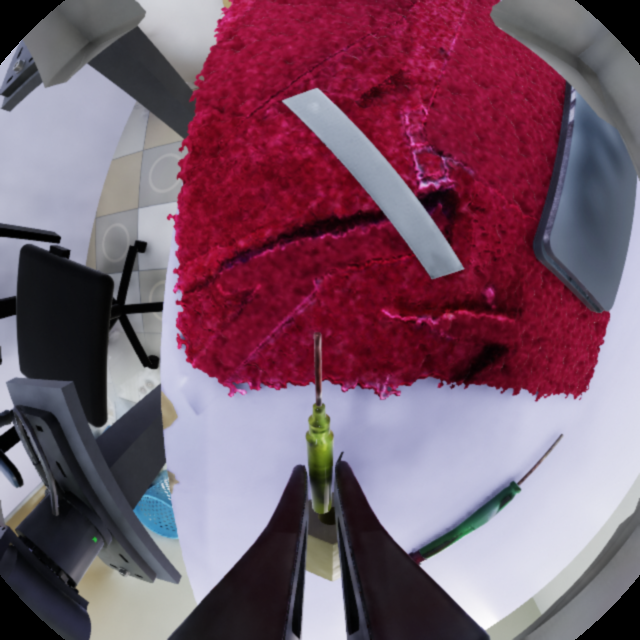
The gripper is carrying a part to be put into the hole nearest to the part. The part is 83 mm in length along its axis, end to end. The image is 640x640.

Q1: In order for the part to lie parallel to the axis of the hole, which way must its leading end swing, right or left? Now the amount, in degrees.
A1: Right, 0.3 degrees
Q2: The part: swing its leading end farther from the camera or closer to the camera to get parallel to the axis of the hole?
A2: Closer
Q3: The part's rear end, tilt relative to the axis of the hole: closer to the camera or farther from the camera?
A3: Closer
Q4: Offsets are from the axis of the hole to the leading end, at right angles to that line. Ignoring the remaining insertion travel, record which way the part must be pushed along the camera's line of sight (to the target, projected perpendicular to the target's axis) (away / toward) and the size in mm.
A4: Away, 5 mm
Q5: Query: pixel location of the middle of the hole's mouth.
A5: (331, 515)
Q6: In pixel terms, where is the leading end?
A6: (321, 506)
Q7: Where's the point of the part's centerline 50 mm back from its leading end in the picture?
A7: (319, 429)
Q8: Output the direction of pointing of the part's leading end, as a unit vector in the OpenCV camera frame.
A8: [0.02, 0.92, 0.40]
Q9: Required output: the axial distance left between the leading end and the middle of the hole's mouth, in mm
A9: 13 mm
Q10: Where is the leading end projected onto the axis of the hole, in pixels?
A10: (331, 498)
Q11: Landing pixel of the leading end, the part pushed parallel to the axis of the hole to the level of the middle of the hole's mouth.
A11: (322, 523)
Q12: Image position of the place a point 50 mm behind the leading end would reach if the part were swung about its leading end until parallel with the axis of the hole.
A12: (318, 409)
